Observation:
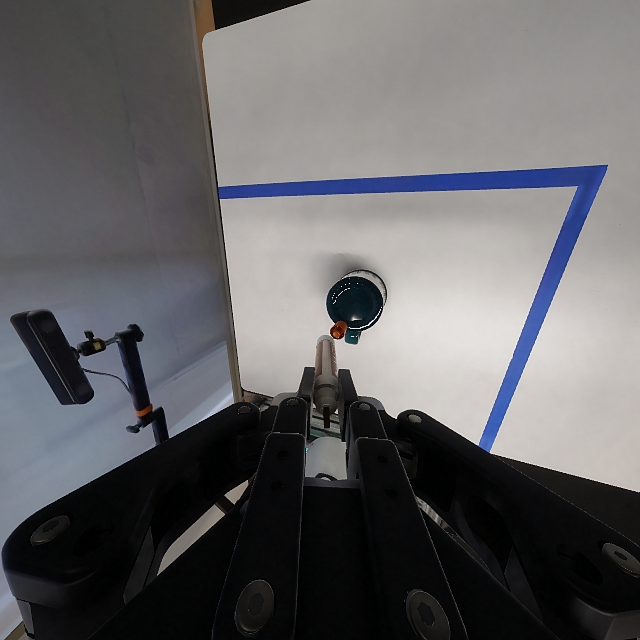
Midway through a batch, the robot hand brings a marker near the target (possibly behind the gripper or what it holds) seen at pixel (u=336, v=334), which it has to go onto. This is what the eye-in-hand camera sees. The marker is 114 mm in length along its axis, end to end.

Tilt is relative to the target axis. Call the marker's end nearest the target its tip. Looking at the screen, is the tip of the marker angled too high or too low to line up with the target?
Too low
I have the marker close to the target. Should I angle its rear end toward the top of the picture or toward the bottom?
Bottom
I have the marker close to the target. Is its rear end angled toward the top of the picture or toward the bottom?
Top
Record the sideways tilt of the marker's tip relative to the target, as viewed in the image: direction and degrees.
Left, 17°
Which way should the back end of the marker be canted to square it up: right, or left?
It should be canted left.
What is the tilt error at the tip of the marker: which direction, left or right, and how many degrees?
Left, 17°
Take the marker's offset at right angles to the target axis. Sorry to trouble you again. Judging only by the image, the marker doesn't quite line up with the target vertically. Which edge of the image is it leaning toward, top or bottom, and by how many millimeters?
Top, 5 mm
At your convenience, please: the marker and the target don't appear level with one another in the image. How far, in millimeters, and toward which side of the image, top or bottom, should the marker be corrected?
Toward the bottom, 5 mm
